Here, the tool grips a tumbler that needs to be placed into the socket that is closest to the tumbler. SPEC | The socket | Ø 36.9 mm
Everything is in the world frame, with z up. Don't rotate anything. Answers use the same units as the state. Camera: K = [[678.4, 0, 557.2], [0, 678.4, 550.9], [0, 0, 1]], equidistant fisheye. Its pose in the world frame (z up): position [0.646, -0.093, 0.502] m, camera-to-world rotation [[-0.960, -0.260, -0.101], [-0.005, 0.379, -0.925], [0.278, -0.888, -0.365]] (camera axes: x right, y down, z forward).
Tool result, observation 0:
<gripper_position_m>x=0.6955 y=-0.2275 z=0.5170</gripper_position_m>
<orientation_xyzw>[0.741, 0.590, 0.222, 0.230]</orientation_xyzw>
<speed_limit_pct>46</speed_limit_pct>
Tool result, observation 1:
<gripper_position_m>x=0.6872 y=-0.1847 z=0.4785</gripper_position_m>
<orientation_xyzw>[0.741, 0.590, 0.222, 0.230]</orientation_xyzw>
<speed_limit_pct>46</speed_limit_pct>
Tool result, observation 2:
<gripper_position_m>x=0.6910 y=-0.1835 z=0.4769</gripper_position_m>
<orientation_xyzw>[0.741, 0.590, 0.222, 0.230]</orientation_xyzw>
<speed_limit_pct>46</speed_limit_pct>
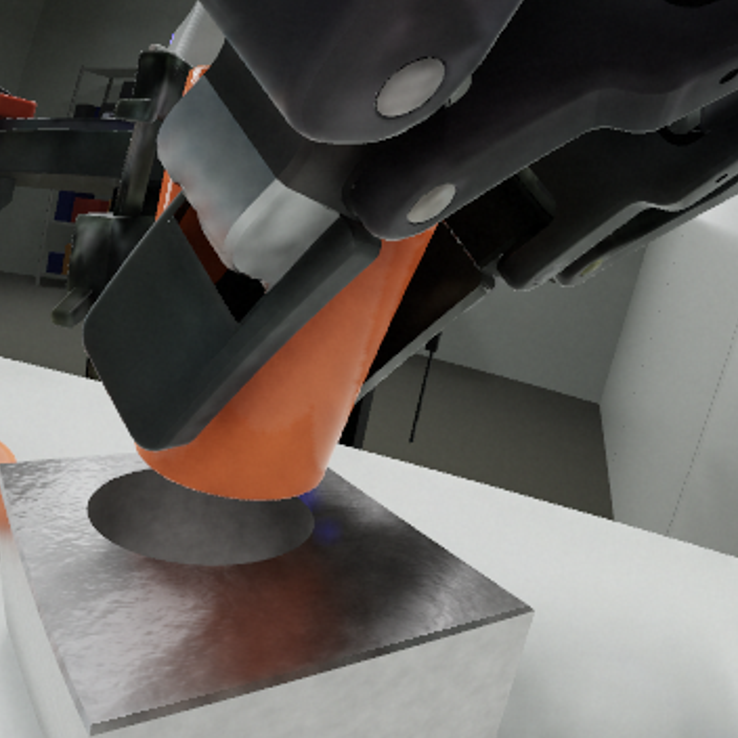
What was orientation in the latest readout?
[0.741, 0.590, 0.222, 0.230]
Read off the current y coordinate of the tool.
-0.1835 m
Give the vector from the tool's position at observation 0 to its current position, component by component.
x=-0.0045 y=0.0440 z=-0.0401
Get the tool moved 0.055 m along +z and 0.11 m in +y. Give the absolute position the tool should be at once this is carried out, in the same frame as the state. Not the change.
x=0.6910 y=-0.0735 z=0.5319
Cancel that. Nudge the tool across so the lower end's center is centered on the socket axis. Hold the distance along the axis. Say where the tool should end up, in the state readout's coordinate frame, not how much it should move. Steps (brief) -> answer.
Now at x=0.6910 y=-0.1835 z=0.4769
Move by x=0.0032 y=0.0018 z=0.0000
x: 0.6910 + 0.0032 = 0.6942
y: -0.1835 + 0.0018 = -0.1817
z: 0.4769 + 0.0000 = 0.4769
Answer: x=0.6942 y=-0.1817 z=0.4769
